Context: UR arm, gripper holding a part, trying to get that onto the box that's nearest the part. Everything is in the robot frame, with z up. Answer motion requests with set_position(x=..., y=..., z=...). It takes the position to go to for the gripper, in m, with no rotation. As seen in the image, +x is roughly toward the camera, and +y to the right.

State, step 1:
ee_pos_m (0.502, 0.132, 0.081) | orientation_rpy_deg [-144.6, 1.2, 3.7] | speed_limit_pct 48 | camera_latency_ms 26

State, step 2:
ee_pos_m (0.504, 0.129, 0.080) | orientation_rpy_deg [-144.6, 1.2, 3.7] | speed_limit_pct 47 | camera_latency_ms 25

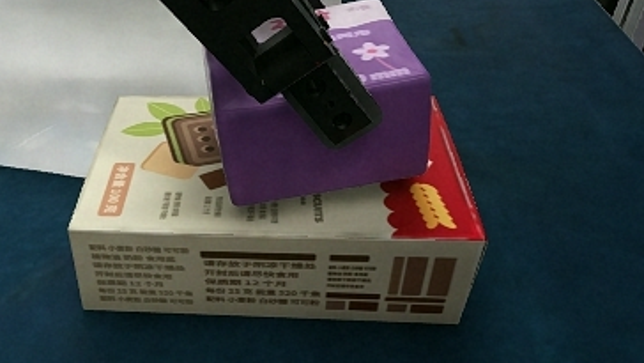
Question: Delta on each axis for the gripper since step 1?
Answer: (0.002, -0.003, -0.001)

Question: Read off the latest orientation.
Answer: [-144.6, 1.2, 3.7]
